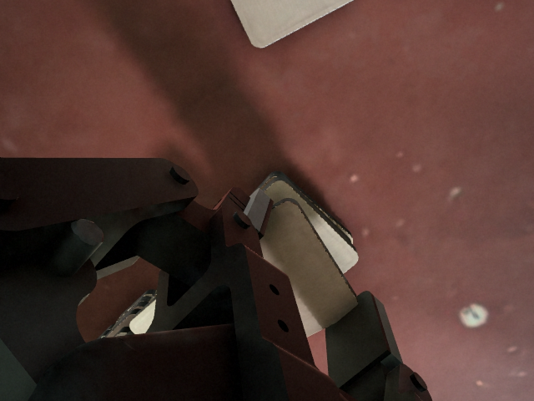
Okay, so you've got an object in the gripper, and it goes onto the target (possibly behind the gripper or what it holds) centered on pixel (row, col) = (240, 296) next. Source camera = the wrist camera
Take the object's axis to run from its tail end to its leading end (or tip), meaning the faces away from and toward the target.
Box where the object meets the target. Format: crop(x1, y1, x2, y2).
crop(170, 120, 440, 390)
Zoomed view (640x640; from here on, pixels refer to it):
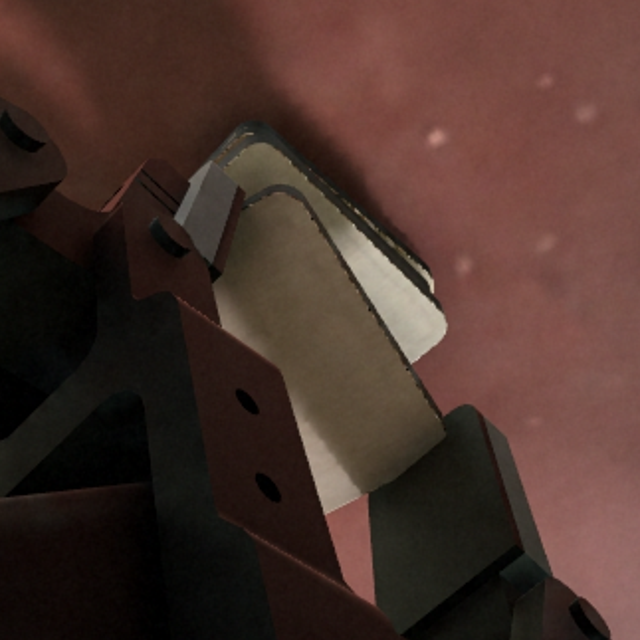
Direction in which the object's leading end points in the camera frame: [0.09, -0.27, 0.96]
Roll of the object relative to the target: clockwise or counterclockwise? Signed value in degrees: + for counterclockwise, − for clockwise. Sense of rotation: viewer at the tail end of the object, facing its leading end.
-13
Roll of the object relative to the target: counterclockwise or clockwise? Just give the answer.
Clockwise
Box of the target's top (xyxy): [140, 131, 459, 427]
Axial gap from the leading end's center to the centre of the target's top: 22.3 mm
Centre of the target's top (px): x=299, y=286
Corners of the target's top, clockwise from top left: x=140, y=244, x=261, y=131, x=459, y=327, x=334, y=427
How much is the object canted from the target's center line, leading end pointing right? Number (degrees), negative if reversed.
0
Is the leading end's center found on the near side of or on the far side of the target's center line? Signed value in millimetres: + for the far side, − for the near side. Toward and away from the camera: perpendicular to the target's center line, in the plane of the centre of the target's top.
0.8
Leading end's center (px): x=292, y=351
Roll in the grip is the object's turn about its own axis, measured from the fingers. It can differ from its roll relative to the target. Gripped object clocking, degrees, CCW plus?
-14°
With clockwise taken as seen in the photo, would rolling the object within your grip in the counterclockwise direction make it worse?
No
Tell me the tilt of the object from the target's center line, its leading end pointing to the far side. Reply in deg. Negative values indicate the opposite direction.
3
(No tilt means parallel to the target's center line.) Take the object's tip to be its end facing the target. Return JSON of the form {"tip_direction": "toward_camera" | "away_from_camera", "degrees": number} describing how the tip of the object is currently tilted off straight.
{"tip_direction": "away_from_camera", "degrees": 3}
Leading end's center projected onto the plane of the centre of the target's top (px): x=296, y=290
